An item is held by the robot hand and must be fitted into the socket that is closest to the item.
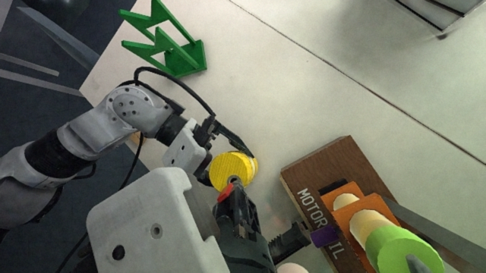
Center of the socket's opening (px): (234, 182)
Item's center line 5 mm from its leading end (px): (238, 184)
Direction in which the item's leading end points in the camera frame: [0.12, -0.12, 0.99]
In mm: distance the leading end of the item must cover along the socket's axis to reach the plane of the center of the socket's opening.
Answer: Unclear from this far: probably 0 to 11 mm. A closer look would help.
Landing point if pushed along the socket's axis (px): (239, 182)
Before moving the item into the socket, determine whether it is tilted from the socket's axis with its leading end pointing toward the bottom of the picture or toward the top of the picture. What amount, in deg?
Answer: Hard to tell from this view: probably between 27° up and 35° down. I'd look again from closer, or from another side.
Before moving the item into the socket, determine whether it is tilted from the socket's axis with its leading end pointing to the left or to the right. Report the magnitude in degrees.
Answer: Hard to tell from this view: somewhere between 60° left and 5° right. I'd look again from closer, or from another side.
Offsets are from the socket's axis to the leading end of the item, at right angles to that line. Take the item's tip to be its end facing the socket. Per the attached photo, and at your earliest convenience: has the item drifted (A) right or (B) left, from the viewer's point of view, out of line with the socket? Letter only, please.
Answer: A
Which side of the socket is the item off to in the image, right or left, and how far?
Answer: Right, 8 mm
